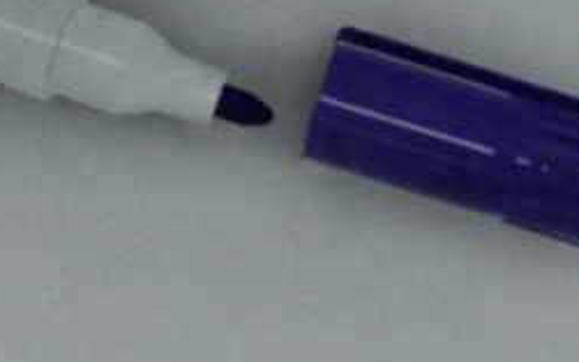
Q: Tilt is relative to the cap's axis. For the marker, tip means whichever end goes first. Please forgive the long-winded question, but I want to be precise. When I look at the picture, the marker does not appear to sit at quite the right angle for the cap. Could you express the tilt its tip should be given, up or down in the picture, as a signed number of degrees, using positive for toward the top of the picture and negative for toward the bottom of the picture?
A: +2°
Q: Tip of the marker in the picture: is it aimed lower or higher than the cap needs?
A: lower
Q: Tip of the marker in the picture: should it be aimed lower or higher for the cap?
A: higher
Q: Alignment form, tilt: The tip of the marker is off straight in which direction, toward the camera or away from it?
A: The tip is off straight by 5° away from the camera.
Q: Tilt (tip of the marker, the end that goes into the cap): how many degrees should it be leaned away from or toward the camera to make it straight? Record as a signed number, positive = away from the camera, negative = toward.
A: -5°
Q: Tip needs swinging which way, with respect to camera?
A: Toward the camera.
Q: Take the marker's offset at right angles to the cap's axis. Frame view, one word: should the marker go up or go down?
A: up
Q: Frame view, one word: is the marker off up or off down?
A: down
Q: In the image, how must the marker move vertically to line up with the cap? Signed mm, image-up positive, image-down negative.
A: +4 mm
